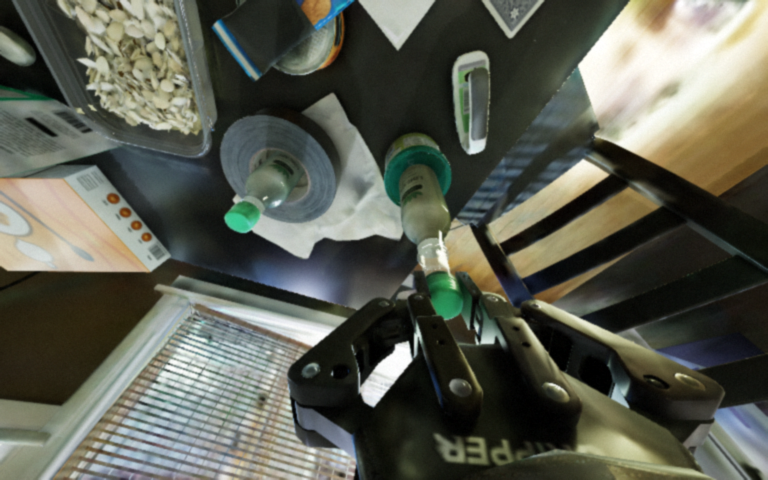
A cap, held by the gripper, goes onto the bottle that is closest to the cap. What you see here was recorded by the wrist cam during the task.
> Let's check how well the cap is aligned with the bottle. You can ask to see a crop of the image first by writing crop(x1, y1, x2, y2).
crop(380, 240, 480, 340)
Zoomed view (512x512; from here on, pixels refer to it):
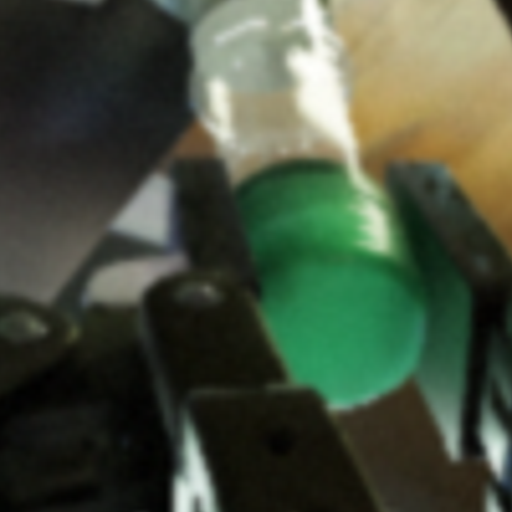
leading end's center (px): (303, 233)
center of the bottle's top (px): (291, 178)
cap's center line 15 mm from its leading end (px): (322, 305)
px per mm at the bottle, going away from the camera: 4.6
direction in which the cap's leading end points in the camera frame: [0.06, -0.43, 0.90]
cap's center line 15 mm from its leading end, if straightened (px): (322, 325)
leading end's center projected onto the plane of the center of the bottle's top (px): (292, 178)

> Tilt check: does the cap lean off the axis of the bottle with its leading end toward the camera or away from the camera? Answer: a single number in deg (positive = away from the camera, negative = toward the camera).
+14

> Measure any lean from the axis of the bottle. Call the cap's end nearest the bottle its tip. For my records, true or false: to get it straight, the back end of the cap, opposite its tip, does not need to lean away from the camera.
False
